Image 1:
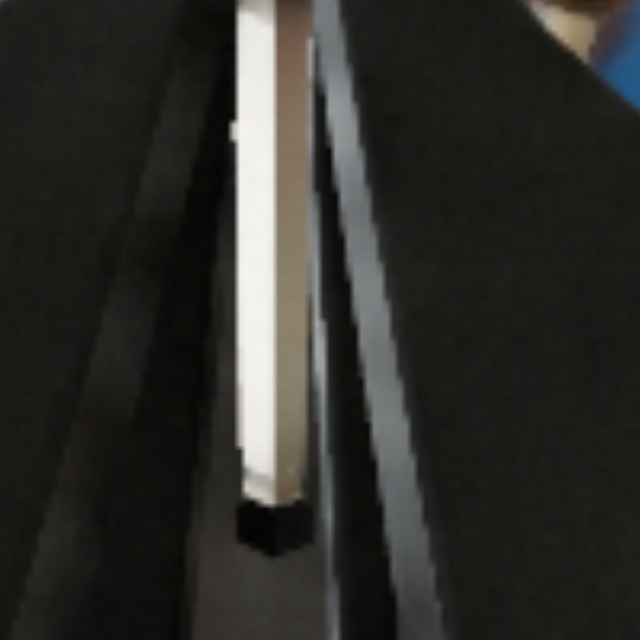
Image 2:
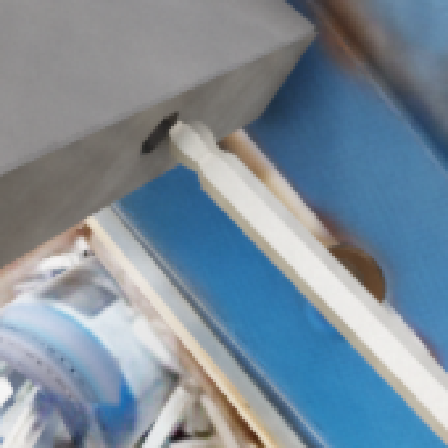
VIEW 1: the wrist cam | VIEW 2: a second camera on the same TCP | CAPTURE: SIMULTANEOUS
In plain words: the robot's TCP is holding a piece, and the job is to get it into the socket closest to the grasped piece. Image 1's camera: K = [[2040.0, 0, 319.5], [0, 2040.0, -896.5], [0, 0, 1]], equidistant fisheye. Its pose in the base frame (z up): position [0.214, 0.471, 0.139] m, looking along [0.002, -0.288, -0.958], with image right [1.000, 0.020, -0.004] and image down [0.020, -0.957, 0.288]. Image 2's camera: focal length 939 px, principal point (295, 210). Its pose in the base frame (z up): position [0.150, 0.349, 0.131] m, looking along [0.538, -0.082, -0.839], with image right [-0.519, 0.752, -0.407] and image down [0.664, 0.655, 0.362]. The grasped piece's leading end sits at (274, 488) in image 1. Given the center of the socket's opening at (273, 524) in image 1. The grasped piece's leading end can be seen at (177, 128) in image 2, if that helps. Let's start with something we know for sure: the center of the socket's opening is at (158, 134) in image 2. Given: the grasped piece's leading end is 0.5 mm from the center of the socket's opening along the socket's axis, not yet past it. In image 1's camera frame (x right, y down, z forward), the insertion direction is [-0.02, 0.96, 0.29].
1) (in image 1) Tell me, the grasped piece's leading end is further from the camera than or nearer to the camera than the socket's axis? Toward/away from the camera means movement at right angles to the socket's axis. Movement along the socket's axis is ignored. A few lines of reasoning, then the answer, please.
Image 1: leading end at (274, 488), socket at (273, 524)
Image 2: leading end at (177, 128), socket at (158, 134)
Let g be the gap along the axis, d the offset away from image 1's camera, and s the offset to the right in image 1
s ≈ 0.0 mm
In image 1 it looks 3.2 mm out along the axis: 0.55 g + 0.84 d = 3.2
In image 2 it looks 1.2 mm out along the axis: 0.97 g + 0.2 d + 0.14 s = 1.2
Solving: g = 0.5 mm, d = 3.5 mm
=> further

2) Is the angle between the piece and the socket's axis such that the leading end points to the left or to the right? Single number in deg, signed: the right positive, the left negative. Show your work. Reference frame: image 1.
Leading end at (274, 488)
50 mm back along its center line: (274, 161)
If it were straight, that would be at (279, 78)
The difference has a component of 3.8 px to the left
At about 15.28 px/mm, that's 3.8 / 15.28 = 0.2 mm
Its rear end leans asin(0.2 / 50) = 0° that way
=> 0

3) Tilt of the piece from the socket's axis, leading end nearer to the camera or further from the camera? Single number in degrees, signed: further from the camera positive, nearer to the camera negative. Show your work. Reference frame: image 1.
If it were straight, the piece would be seen about 34° from end-on
It's seen about 26° from end-on
Its rear end leans 34 - 26 = 8° nearer to the camera, so its leading end points further from the camera
=> 8
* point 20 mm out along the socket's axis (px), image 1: (275, 385)
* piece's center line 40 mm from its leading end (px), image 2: (410, 370)
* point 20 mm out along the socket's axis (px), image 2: (285, 245)
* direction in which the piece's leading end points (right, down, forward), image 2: [-0.68, -0.70, 0.21]
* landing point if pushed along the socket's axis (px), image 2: (173, 126)
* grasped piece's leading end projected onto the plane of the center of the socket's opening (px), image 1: (274, 491)

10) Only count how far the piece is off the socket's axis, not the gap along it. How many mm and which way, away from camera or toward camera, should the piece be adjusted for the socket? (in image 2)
2.8 mm toward the camera.

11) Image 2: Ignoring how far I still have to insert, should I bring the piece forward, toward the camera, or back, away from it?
I should bring it forward.
